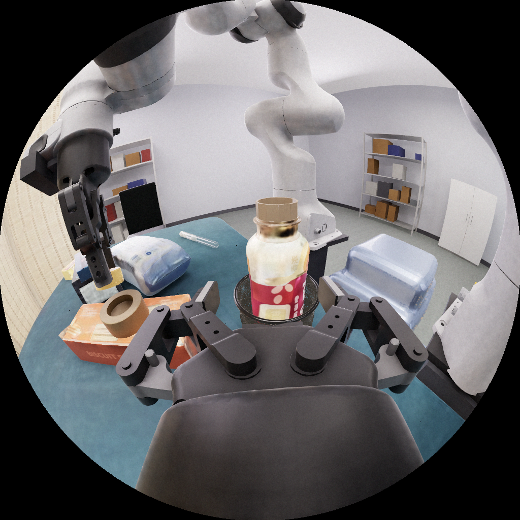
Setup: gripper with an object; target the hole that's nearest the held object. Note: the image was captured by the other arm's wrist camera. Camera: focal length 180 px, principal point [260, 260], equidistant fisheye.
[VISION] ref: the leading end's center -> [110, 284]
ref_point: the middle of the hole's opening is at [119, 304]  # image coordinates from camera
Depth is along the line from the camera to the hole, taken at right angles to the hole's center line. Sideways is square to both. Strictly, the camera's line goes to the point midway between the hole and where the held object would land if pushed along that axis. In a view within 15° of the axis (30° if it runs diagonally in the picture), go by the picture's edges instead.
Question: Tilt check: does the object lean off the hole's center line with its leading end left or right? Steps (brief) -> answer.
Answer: Leading end at [110, 284]
10 mm back along its center line: [107, 276]
If it were straight, that would be at [106, 277]
The difference has a component of 1.4 px right
At about 0.76 px/mm, that's 1.4 / 0.76 = 1.8 mm
Its top leans asin(1.8 / 10) = 10° that way, so its leading end points left
Answer: left
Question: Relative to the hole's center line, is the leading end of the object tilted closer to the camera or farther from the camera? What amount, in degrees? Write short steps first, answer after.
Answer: If it were straight, the object would be seen about 67° from end-on
It's seen about 81° from end-on
Its top leans 81 - 67 = 14° farther from the camera, so its leading end points closer to the camera
Answer: 14 degrees closer
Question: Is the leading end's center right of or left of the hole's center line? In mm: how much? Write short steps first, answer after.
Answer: Leading end at [110, 284], hole at [119, 304]
Gap along the axis ≈ 27.9 mm
Pushed straight in, it lands at [119, 302]
Its miss has a component of 1.3 px right
Scale that way ≈ 0.72 px/mm
Offset = 1.3 / 0.72 = 1.8 mm
Answer: 1.8 mm right
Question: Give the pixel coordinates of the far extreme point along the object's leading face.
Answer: [108, 282]
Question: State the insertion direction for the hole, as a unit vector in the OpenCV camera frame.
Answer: [0.05, 0.87, 0.49]
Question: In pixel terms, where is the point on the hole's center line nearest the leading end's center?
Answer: [109, 286]
